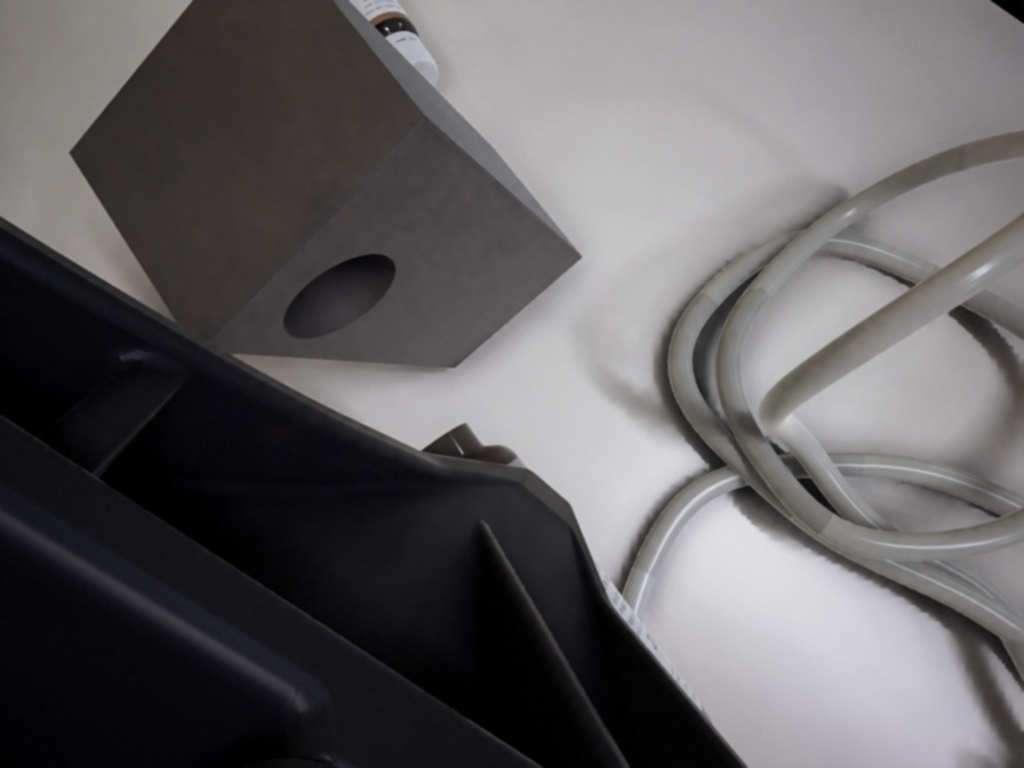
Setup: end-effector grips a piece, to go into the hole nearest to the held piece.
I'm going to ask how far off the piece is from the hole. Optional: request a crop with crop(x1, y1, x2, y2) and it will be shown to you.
crop(200, 160, 510, 470)
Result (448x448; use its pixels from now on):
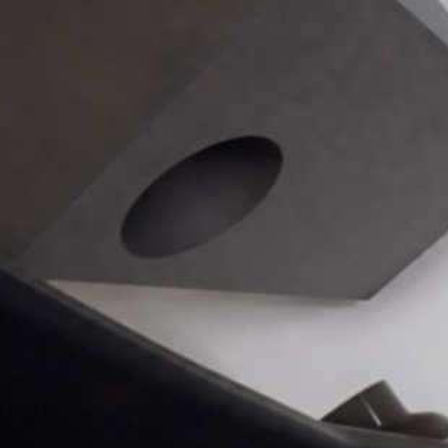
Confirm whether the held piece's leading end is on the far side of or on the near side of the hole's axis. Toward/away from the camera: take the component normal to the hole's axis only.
near side
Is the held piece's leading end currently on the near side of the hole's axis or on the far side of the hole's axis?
near side
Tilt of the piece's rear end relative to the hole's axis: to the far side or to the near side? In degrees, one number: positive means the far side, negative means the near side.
5
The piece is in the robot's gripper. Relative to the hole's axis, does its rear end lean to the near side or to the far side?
far side
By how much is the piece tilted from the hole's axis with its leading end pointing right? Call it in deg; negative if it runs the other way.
-1
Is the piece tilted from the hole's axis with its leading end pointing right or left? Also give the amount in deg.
1° left
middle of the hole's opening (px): [204, 199]
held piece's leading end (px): [334, 417]
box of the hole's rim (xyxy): [120, 136, 282, 258]
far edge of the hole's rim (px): [225, 231]
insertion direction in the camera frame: [-0.59, -0.78, 0.20]
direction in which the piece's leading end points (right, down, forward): [-0.60, -0.80, 0.11]
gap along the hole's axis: 35.6 mm
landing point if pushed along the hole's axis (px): [186, 205]
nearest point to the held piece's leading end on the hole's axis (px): [352, 407]
